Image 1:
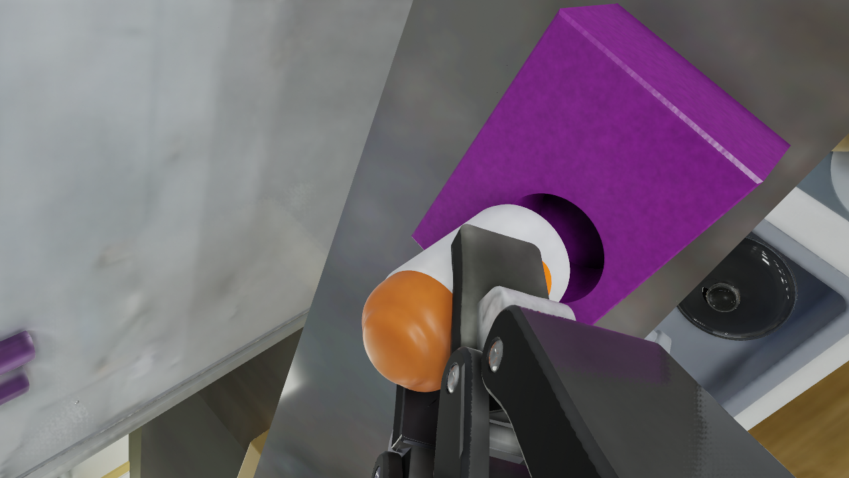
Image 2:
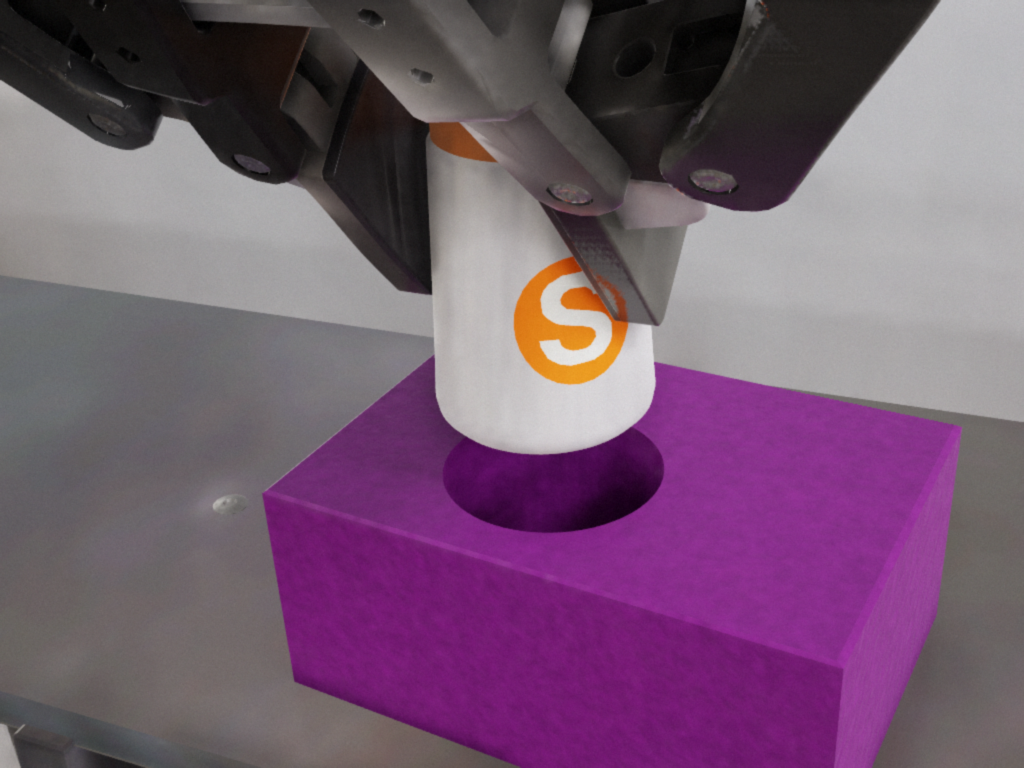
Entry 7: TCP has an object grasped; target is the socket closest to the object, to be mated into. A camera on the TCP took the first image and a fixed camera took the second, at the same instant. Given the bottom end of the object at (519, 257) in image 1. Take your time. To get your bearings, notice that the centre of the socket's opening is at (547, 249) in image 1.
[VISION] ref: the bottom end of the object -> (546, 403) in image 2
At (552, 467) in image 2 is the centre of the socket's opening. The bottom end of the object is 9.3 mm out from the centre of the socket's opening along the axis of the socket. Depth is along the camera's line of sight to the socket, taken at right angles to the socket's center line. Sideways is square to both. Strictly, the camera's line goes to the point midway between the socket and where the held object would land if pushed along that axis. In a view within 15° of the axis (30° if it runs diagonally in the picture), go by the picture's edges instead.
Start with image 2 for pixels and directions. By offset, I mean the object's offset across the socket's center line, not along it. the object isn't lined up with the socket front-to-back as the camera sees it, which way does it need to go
forward, toward the camera
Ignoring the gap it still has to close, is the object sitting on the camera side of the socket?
No
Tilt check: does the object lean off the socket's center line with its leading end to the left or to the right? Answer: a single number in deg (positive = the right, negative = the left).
0
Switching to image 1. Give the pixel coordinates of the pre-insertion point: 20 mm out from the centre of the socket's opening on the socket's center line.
(514, 274)
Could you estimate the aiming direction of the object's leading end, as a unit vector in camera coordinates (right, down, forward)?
[0.61, -0.34, 0.71]
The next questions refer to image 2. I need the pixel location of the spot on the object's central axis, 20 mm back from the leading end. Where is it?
(540, 291)
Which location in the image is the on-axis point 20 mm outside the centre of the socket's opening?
(548, 358)
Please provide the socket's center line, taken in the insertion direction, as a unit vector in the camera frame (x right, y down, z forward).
[0.05, 0.87, 0.49]
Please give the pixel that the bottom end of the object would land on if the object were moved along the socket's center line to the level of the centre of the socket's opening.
(548, 452)
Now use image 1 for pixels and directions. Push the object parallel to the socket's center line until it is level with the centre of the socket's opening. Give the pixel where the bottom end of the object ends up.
(534, 246)
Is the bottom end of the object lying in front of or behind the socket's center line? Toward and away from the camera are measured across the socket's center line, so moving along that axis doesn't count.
behind
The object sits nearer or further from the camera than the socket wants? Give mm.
Further, 3.4 mm.
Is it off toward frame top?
Yes
